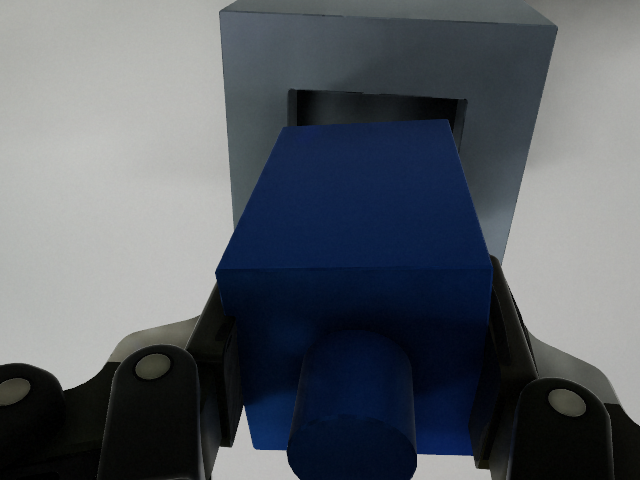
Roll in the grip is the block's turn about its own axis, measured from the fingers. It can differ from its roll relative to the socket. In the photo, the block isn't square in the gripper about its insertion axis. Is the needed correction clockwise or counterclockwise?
Clockwise

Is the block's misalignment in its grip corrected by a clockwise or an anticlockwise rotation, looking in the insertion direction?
Clockwise

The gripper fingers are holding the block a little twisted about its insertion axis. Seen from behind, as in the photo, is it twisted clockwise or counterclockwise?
Counterclockwise

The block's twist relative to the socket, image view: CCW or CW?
CCW
